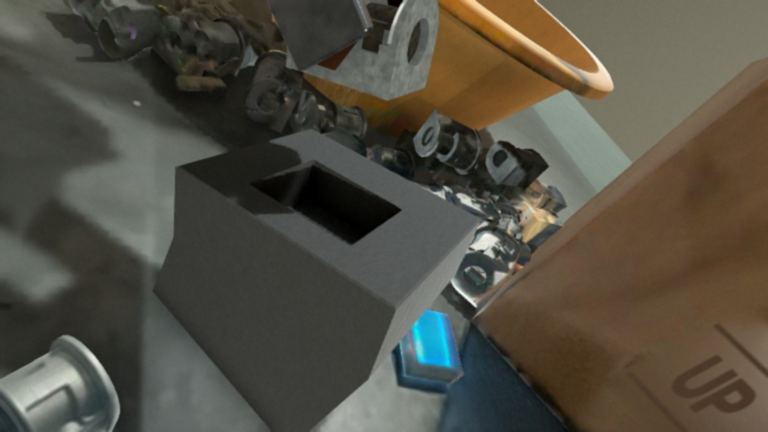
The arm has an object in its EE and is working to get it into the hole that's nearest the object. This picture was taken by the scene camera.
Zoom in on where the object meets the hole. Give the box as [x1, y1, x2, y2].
[170, 0, 530, 360]
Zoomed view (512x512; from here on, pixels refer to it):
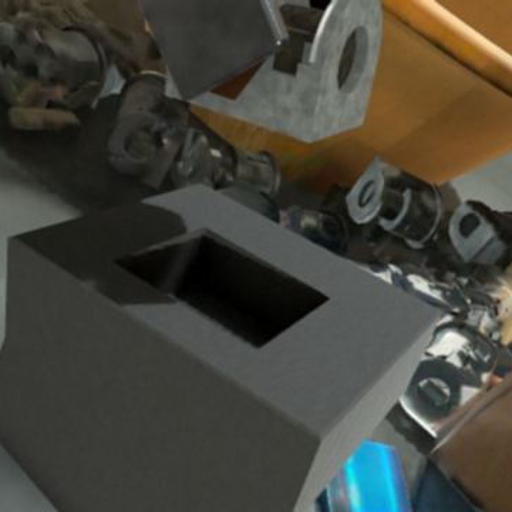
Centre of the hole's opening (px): (226, 280)
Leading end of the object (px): (267, 110)
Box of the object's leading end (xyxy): [164, 84, 363, 143]
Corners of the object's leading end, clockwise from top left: (164, 95), (235, 84), (363, 124), (308, 143)
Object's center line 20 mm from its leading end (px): (281, 16)
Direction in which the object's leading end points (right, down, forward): [-0.18, 0.85, 0.50]
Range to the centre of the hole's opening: 14.6 cm
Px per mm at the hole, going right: 4.3
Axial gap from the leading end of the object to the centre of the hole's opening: 35.6 mm
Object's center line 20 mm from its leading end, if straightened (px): (290, 18)
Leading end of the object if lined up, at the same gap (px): (262, 134)
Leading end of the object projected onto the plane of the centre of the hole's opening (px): (235, 244)
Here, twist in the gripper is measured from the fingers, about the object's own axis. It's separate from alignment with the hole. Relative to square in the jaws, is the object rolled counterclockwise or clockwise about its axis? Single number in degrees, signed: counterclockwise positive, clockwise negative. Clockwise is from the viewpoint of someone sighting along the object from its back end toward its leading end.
2
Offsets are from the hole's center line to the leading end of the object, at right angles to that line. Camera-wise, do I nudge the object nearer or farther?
nearer
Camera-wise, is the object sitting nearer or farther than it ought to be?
farther
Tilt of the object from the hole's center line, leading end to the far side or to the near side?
Near side
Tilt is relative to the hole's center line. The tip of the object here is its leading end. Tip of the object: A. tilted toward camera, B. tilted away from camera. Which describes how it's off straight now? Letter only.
A
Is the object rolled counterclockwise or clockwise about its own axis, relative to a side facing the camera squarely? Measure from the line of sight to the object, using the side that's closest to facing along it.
Clockwise
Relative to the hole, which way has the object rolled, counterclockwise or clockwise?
Counterclockwise
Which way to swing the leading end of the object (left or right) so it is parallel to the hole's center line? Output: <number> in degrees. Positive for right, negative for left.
-5
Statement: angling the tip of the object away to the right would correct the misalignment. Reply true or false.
false
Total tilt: 6°
